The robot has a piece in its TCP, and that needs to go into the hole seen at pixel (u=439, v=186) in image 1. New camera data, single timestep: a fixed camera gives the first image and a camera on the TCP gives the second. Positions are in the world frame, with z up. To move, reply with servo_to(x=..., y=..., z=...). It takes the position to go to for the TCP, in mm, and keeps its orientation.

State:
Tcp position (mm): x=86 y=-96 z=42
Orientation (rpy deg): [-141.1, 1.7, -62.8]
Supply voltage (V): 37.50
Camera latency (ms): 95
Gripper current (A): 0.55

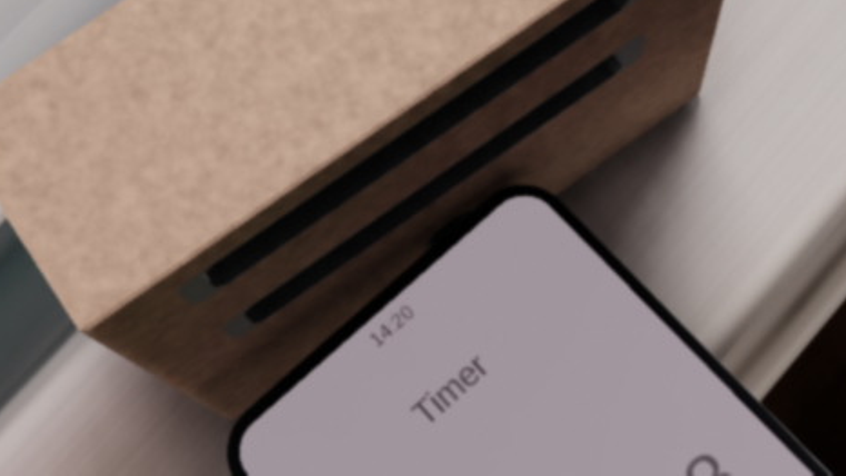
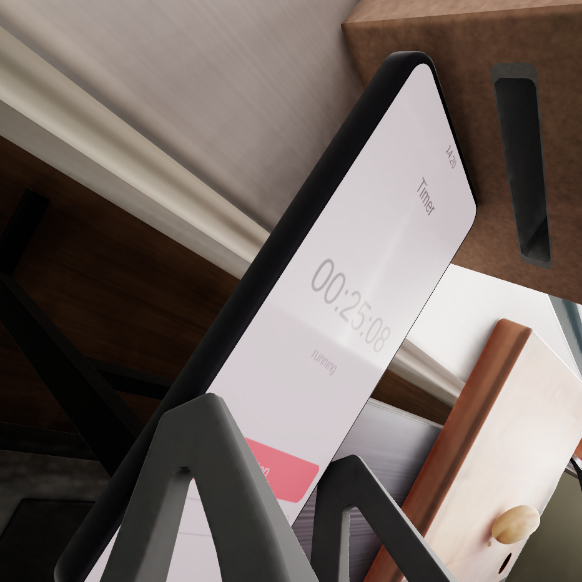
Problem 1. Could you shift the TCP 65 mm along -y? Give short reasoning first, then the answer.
Now at x=86 y=-96 z=42
Move by x=0 y=-65 z=0
x: 86 + 0 = 86
y: -96 - 65 = -161
z: 42 + 0 = 42
=> servo_to(x=86, y=-161, z=42)

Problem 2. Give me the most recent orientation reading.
[-141.1, 1.7, -62.8]
